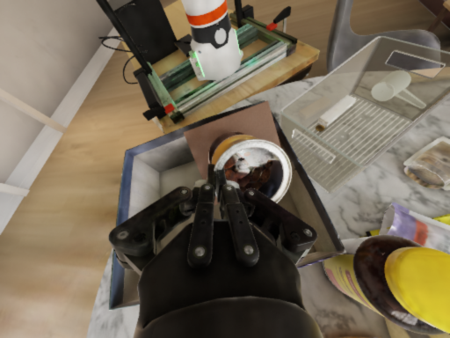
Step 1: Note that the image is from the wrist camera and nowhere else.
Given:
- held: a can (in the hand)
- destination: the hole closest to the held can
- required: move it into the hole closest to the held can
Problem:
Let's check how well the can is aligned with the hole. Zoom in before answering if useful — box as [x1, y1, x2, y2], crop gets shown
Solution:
[190, 110, 310, 230]
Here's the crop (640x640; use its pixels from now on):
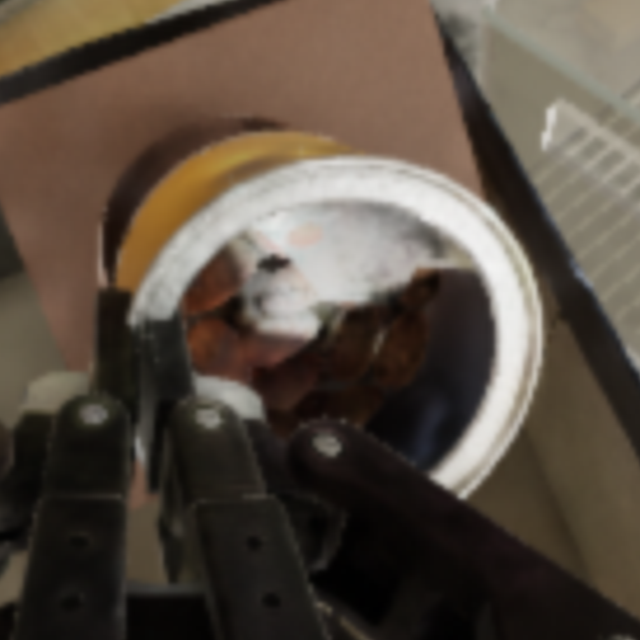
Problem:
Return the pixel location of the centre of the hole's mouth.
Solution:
(237, 257)
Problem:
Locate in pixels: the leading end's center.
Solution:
(271, 290)
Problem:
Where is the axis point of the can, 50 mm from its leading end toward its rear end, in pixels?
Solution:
(327, 357)
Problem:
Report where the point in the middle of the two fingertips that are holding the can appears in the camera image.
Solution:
(133, 328)
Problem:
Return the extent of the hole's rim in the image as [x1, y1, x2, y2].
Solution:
[98, 116, 375, 391]
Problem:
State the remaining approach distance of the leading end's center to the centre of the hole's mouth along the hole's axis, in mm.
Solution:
Hard to tell from nearly end-on: about 20 to 47 mm. A look from the side would help.
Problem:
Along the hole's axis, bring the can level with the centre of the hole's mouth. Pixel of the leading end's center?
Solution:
(253, 269)
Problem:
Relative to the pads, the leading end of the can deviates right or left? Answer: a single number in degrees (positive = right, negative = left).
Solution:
-1
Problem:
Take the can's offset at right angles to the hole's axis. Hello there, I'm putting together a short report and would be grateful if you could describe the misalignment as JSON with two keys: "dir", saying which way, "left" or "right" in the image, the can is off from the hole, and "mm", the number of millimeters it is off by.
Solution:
{"dir": "right", "mm": 5.1}
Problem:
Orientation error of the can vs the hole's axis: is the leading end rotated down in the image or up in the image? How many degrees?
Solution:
Up, 6 deg
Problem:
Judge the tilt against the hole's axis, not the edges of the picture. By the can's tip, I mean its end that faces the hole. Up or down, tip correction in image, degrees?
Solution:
Down 6°
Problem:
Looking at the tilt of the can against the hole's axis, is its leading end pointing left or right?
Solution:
Left
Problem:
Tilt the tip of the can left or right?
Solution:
Right
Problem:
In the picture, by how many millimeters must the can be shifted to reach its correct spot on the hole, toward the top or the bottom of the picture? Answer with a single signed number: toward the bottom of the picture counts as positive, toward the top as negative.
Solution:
-3.8 mm
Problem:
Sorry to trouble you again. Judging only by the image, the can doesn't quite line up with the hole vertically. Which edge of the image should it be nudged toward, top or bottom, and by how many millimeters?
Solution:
Top, 3.8 mm
